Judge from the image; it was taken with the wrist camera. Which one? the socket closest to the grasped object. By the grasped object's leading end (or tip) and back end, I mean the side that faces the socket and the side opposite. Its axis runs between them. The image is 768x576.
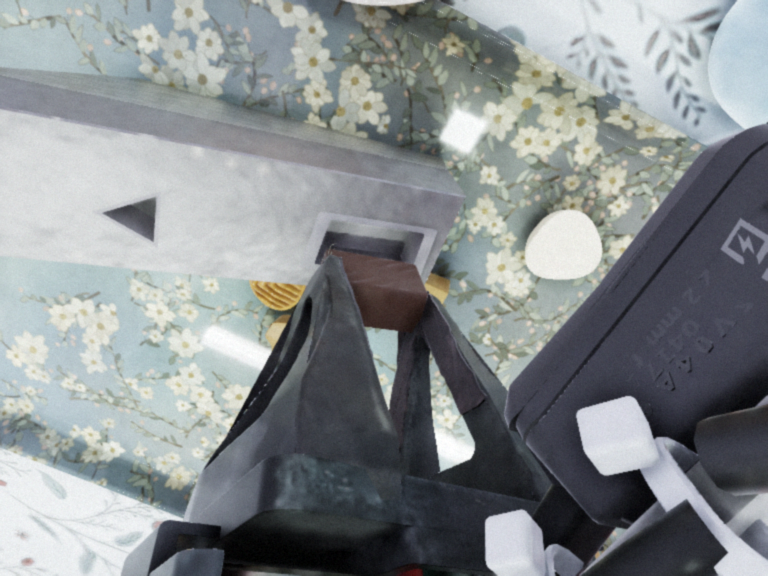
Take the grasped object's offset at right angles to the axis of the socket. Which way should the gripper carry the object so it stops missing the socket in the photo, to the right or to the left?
It should carry it to the right.

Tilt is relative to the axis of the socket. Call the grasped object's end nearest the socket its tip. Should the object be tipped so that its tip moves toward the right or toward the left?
Its tip should move toward the left.

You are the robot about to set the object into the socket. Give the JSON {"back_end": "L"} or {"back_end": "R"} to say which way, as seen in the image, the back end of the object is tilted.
{"back_end": "L"}

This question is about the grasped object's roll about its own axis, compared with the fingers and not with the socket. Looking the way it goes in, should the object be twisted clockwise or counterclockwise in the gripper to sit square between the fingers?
It should be twisted clockwise in the gripper.

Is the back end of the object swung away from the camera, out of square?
No

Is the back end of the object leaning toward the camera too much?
Yes

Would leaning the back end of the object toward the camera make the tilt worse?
Yes
